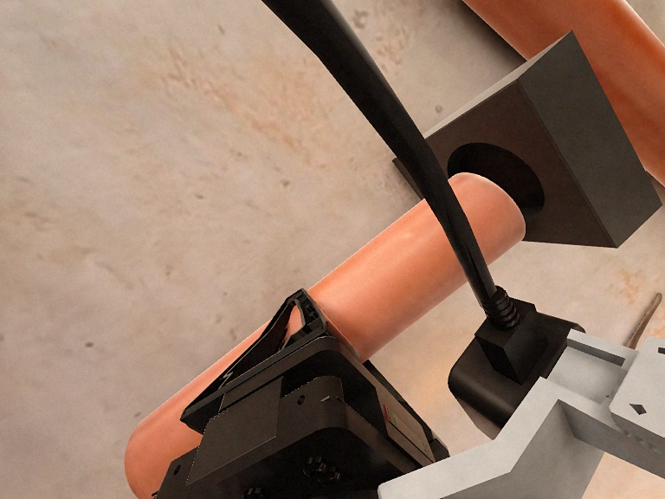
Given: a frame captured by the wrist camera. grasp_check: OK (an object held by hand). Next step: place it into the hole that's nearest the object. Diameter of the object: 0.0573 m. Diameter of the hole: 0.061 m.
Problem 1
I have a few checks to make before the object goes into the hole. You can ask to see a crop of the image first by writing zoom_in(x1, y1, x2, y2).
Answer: zoom_in(230, 80, 590, 440)
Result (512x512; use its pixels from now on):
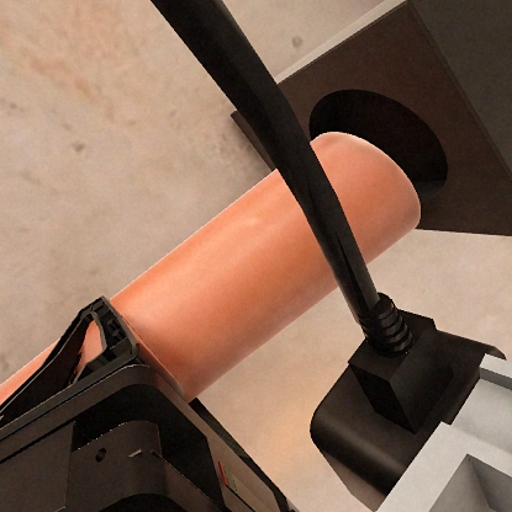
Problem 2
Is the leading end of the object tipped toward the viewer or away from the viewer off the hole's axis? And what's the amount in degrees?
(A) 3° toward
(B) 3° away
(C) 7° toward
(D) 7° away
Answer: A
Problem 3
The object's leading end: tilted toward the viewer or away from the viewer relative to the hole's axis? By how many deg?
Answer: 3° toward
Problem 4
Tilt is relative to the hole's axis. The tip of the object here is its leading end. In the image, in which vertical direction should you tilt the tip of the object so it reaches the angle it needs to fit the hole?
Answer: Up
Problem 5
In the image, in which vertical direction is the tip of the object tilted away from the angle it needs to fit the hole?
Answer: Down
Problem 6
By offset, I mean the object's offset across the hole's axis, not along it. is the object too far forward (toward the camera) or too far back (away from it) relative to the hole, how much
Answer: too far back, 10.6 mm
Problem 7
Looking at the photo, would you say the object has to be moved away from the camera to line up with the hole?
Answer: No
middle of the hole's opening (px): [368, 151]
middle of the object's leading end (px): [359, 184]
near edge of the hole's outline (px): [410, 109]
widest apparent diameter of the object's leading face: 134 px
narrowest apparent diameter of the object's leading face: 71 px
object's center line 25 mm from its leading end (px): [315, 218]
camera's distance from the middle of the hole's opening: 18.2 cm
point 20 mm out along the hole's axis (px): [334, 181]
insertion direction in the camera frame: [0.75, -0.66, 0.05]
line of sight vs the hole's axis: 55°
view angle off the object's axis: 61°
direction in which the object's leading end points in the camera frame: [0.79, -0.62, -0.02]
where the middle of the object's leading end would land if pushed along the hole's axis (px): [370, 173]
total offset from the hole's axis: 13.2 mm
